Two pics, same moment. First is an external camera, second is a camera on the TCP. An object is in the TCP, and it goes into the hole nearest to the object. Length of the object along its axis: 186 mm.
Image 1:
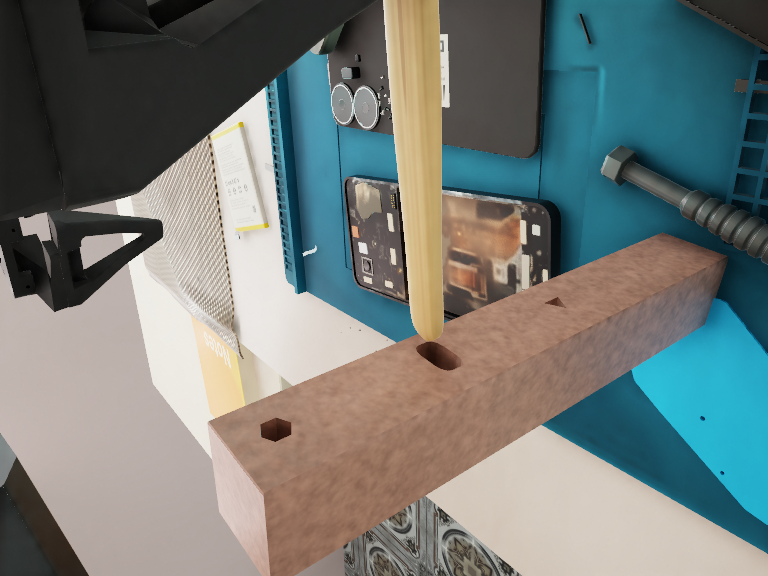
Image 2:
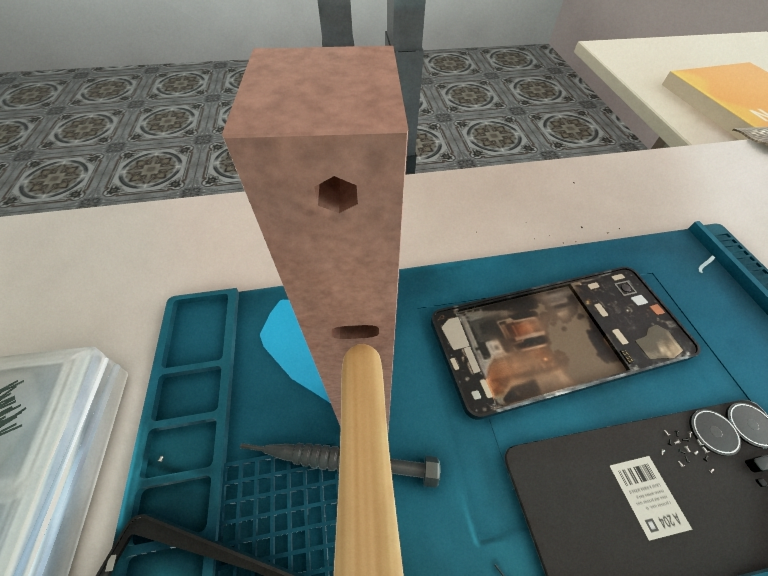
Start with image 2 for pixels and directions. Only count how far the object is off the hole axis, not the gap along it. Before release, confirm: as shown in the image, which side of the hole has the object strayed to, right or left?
Right
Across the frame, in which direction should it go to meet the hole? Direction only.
left
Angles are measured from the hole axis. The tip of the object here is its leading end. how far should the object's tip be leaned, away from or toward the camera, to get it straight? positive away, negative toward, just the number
-8°
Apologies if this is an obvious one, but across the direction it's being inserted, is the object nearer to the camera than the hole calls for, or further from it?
nearer
